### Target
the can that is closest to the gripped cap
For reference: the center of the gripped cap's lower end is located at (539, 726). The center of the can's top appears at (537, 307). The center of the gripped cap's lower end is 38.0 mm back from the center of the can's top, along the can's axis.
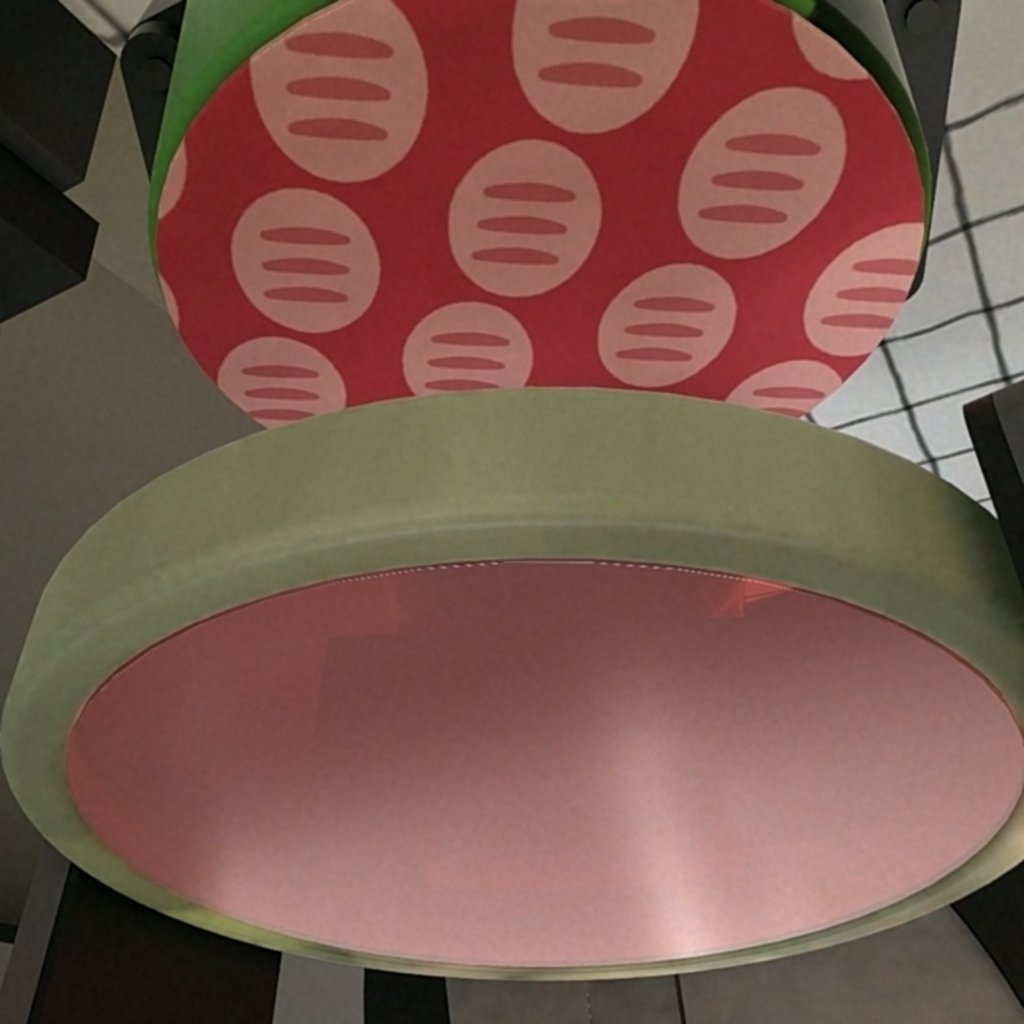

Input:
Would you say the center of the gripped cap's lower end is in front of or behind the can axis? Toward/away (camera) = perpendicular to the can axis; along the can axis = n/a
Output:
behind
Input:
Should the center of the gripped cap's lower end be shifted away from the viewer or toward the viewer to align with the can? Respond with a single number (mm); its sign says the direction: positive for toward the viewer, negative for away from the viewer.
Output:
2.8
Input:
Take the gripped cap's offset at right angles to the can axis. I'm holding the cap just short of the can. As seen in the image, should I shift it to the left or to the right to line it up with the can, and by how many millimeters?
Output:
To the right, 1.0 mm
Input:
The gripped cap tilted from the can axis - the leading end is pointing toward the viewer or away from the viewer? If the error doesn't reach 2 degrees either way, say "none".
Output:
away
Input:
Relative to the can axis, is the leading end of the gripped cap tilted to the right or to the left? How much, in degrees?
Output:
right, 1 degree
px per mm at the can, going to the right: 11.2
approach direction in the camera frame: [-0.02, -0.86, 0.51]
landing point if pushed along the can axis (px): (526, 328)
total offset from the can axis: 3.0 mm
